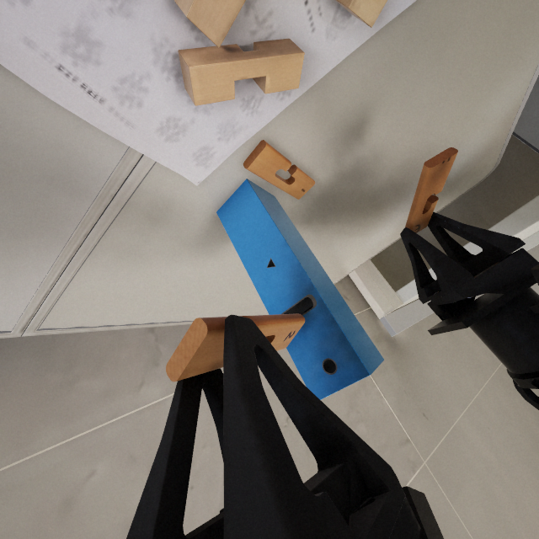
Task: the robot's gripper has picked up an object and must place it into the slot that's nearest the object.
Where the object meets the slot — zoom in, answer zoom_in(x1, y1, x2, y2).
zoom_in(130, 190, 370, 430)
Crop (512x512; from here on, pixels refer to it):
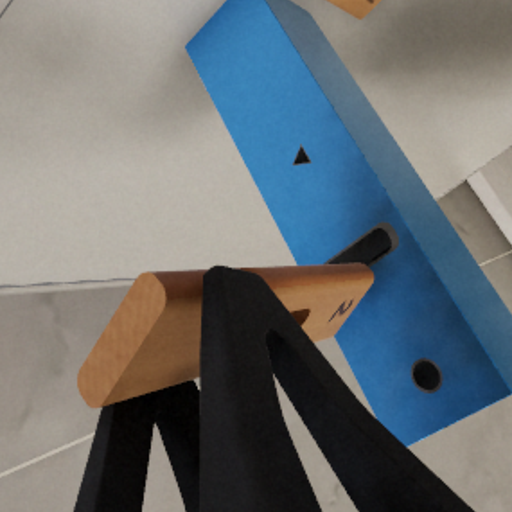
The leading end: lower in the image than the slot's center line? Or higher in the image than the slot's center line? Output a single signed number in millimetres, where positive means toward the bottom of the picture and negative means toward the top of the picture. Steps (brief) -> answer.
Leading end at [343, 300], slot at [358, 256]
Gap along the axis ≈ 21.7 mm
Pushed straight in, it lands at [373, 294]
Its miss has a component of 39.9 px toward the bottom of the picture
Scale that way ≈ 2.84 px/mm
Offset = 39.9 / 2.84 = 14.0 mm
Final answer: +14.0
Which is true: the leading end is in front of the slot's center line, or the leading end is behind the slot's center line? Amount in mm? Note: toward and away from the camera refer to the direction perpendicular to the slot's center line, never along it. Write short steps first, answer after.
Leading end at [343, 300], slot at [358, 256]
Gap along the axis ≈ 21.7 mm
Pushed straight in, it lands at [373, 294]
Its miss has a component of 8.7 px toward the viewer
Scale that way ≈ 2.49 px/mm
Offset = 8.7 / 2.49 = 3.5 mm
Final answer: 3.5 mm in front
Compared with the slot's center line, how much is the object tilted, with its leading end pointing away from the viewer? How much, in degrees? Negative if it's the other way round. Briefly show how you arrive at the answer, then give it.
Leading end at [343, 300]
50 mm back along its center line: [255, 316]
If it were straight, that would be at [245, 321]
The difference has a component of 9.6 px toward the viewer
At about 3.19 px/mm, that's 9.6 / 3.19 = 3.0 mm
Its rear end leans asin(3.0 / 50) = 3° that way, so its leading end points away from the viewer
Final answer: +3
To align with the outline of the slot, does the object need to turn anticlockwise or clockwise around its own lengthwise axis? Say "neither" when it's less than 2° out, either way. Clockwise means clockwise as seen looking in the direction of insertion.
clockwise
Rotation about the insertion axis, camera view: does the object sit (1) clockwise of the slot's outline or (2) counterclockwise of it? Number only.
2
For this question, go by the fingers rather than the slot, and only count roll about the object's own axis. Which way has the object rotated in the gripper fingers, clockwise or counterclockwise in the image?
Counterclockwise
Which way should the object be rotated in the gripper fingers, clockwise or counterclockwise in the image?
Clockwise
